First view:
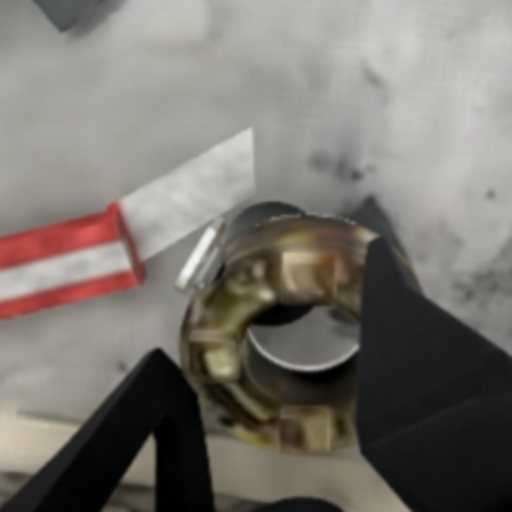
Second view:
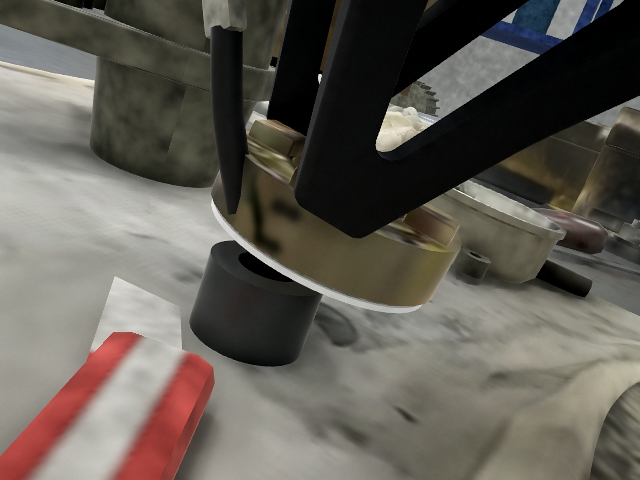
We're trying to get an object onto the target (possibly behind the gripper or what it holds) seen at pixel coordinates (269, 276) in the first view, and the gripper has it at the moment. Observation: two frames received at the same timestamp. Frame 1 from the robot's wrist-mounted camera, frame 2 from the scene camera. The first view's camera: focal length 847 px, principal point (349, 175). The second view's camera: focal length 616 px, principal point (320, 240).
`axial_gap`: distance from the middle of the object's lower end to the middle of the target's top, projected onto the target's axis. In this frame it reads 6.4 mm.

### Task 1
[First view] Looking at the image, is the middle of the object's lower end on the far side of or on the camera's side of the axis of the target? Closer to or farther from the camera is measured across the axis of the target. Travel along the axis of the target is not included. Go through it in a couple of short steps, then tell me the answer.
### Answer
The first view: leading end at (307, 315), target at (269, 276)
The second view: leading end at (320, 244), target at (269, 266)
Let g be the gap along the axis, d the offset away from the first view's camera, and s the offset to the right in the first view
s ≈ 9.7 mm
In the first view it looks 7.6 mm out along the axis: 0.4 g + 0.91 d - 0.05 s = 7.6
In the second view it looks 8.3 mm out along the axis: 0.94 g - 0.13 d + 0.32 s = 8.3
Solving: g = 6.4 mm, d = 6.1 mm
=> Far side

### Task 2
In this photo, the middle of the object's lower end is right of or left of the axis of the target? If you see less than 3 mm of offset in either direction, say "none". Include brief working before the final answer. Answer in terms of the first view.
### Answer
Leading end at (307, 315), target at (269, 276)
Gap along the axis ≈ 6.4 mm
Pushed straight on, it lands at (308, 303)
Its miss has a component of 41.5 px right
Scale that way ≈ 4.26 px/mm
Offset = 41.5 / 4.26 = 9.7 mm
=> Right

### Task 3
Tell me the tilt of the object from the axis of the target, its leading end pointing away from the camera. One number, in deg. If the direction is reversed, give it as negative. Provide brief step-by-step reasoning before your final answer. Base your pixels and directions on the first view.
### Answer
Leading end at (307, 315)
50 mm back along its center line: (301, 471)
If it were straight, that would be at (302, 444)
The difference has a component of 27.3 px away from the camera
At about 4.94 px/mm, that's 27.3 / 4.94 = 5.5 mm
Its back end leans asin(5.5 / 50) = 6° that way, so its leading end points towards the camera
=> -6
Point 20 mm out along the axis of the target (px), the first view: (263, 314)
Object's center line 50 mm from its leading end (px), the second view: (427, 31)
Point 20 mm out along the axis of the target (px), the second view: (298, 180)
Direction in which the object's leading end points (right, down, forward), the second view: [-0.43, 0.85, 0.31]
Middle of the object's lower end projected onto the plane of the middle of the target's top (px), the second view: (311, 269)
